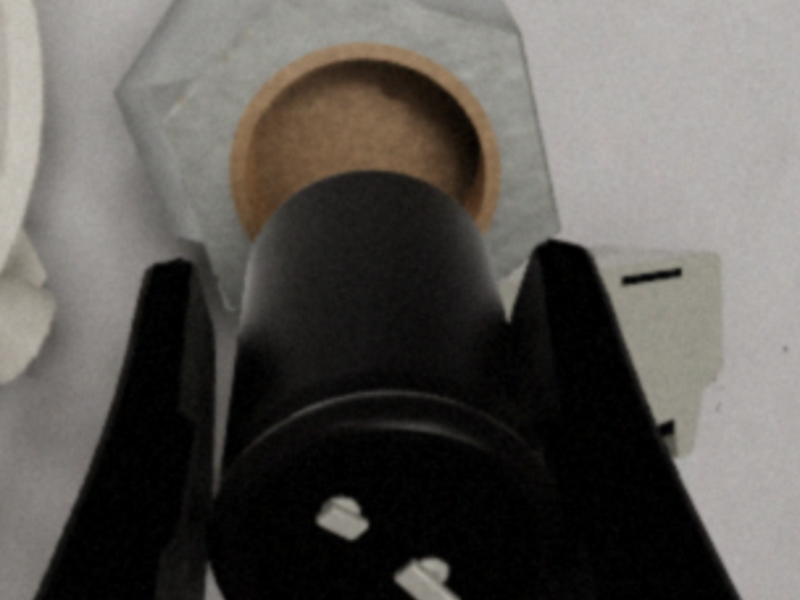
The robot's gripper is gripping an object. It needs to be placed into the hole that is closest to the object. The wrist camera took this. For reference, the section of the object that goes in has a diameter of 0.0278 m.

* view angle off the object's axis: 30.7°
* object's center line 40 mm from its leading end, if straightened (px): [357, 472]
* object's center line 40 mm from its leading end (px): [384, 521]
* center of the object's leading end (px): [369, 275]
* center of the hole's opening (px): [365, 179]
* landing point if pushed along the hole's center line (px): [373, 218]
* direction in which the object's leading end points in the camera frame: [-0.05, -0.52, 0.85]

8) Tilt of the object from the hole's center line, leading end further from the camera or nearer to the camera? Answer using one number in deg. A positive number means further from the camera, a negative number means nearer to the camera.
-7.0

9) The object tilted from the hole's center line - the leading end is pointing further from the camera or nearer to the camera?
nearer

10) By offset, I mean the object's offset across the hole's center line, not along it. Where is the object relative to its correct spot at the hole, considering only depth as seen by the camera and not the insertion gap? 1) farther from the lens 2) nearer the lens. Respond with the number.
1
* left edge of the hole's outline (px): [244, 169]
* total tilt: 7.9°
